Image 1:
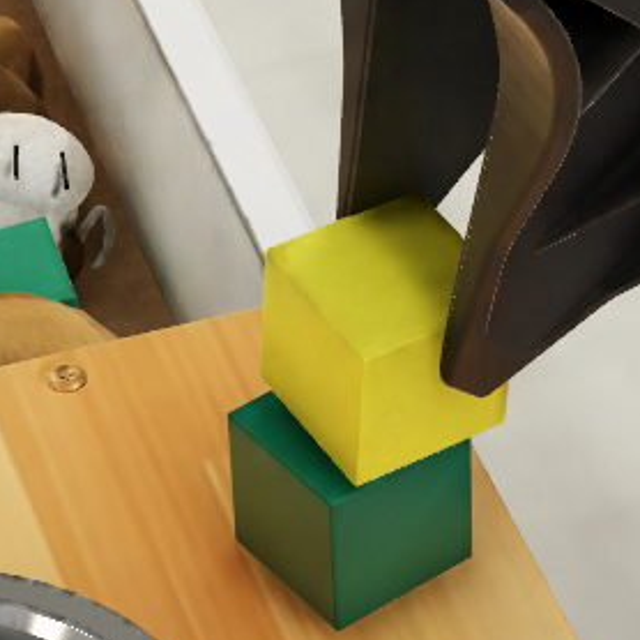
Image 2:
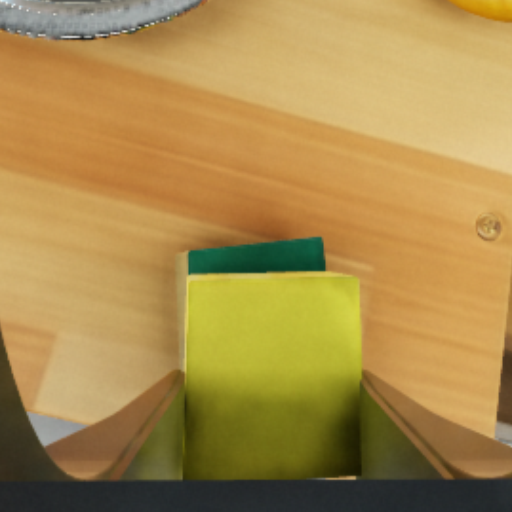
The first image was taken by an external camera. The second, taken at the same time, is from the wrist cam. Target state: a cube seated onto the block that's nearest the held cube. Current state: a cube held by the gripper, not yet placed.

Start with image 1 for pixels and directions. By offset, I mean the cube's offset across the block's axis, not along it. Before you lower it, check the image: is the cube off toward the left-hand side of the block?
No

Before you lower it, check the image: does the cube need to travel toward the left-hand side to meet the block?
Yes

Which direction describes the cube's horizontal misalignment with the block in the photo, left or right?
Right

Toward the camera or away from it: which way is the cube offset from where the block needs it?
Away

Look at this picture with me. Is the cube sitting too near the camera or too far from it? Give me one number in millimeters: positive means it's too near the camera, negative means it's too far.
-2.3 mm

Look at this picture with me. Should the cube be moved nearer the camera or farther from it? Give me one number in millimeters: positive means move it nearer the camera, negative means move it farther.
+2.3 mm

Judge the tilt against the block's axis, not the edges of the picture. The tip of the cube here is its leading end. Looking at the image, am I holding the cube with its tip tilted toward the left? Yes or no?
Yes

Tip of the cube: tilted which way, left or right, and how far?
4° to the left

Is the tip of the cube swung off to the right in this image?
No.

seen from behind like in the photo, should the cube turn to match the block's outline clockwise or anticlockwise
anticlockwise

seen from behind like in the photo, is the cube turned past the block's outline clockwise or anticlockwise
clockwise

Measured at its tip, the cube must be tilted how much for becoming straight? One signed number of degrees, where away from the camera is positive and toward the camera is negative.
-3°
